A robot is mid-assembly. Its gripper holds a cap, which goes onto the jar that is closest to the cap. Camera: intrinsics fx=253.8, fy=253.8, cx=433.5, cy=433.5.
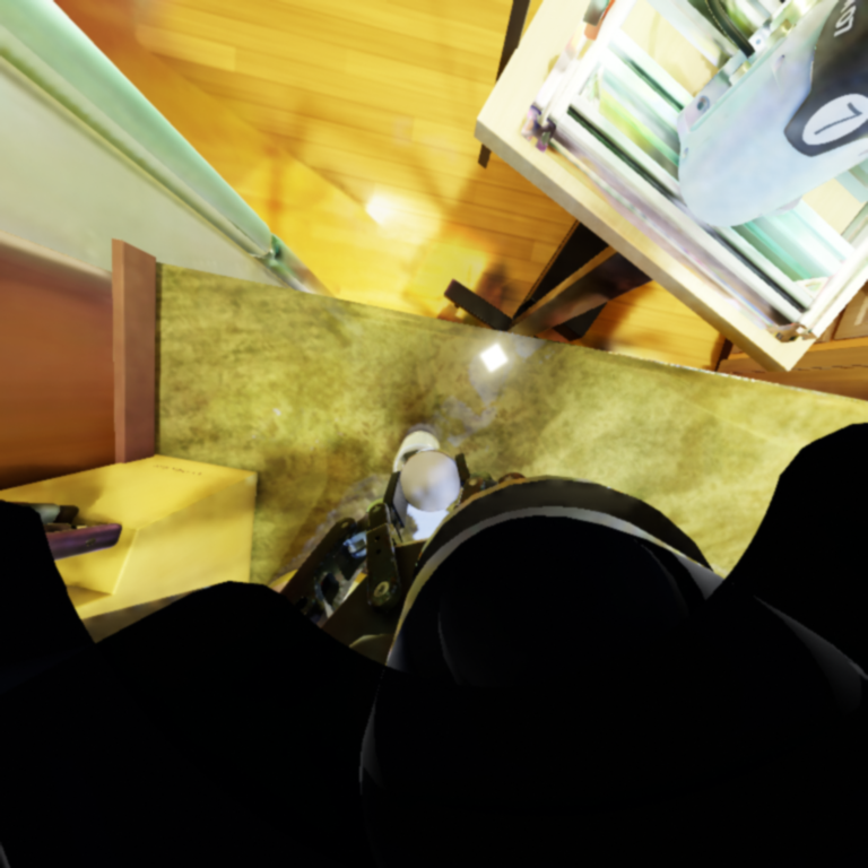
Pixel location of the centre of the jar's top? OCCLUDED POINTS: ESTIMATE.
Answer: [417, 472]

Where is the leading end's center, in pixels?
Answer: [432, 477]

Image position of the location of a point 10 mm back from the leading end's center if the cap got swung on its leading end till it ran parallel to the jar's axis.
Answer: [432, 482]

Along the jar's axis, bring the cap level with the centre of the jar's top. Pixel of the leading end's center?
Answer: [432, 472]

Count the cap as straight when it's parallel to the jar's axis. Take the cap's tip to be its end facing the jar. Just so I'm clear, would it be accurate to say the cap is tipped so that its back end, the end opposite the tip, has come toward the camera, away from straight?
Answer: Yes

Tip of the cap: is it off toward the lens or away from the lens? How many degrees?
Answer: Away from the lens, 7.6°

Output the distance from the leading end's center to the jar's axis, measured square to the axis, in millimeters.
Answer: 12 mm
